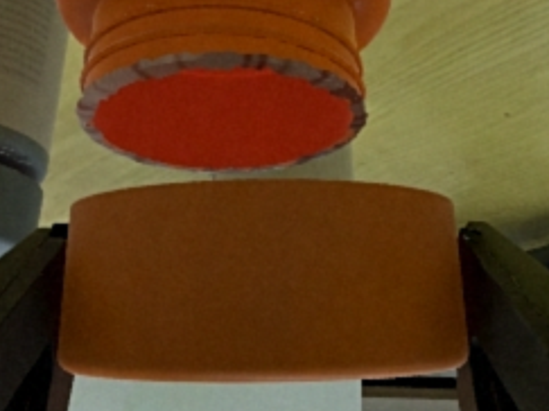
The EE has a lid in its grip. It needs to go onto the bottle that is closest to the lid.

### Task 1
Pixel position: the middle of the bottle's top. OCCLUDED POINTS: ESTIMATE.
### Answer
(223, 126)
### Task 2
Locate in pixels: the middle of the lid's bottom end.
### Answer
(262, 208)
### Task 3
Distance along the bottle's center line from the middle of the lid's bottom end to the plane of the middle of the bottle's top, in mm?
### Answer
10.7 mm
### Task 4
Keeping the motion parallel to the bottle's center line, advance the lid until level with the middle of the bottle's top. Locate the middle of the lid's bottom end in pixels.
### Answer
(261, 133)
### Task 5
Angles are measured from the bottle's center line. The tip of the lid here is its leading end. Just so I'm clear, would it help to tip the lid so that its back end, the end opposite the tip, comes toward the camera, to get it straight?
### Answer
Yes
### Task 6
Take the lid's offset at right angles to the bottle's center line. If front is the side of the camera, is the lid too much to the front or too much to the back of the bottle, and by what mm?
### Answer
Too much to the back, 2.8 mm.
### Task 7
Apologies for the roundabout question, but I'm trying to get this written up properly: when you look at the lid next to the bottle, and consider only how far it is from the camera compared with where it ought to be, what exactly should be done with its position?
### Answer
Move it closer to the camera
